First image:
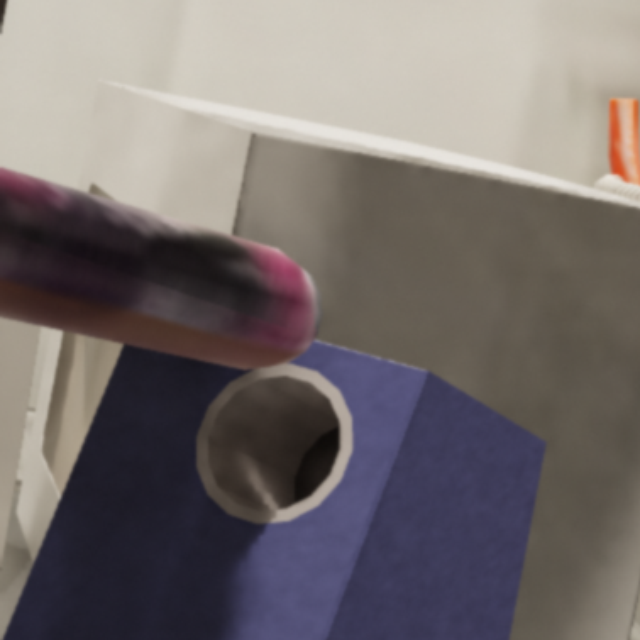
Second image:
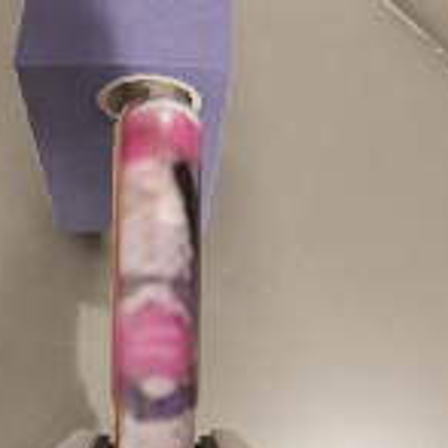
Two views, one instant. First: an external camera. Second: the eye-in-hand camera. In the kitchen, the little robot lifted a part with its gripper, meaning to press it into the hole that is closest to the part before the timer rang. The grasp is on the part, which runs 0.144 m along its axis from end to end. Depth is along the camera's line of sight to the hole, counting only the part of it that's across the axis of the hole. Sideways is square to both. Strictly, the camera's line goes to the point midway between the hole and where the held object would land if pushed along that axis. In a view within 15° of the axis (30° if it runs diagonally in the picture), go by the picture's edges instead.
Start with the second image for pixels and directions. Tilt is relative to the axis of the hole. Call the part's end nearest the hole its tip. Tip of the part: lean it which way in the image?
Right
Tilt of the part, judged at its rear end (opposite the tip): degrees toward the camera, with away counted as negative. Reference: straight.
-10°
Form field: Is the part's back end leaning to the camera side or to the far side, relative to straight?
The back end leans 10° to the far side.
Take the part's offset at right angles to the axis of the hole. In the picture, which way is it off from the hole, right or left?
right
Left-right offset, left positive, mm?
-2.2 mm
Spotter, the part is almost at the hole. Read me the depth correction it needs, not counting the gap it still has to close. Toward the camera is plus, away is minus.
-12.9 mm
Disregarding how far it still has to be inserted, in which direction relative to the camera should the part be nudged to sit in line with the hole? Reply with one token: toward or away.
away
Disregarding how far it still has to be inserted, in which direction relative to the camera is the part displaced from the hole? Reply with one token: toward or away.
toward
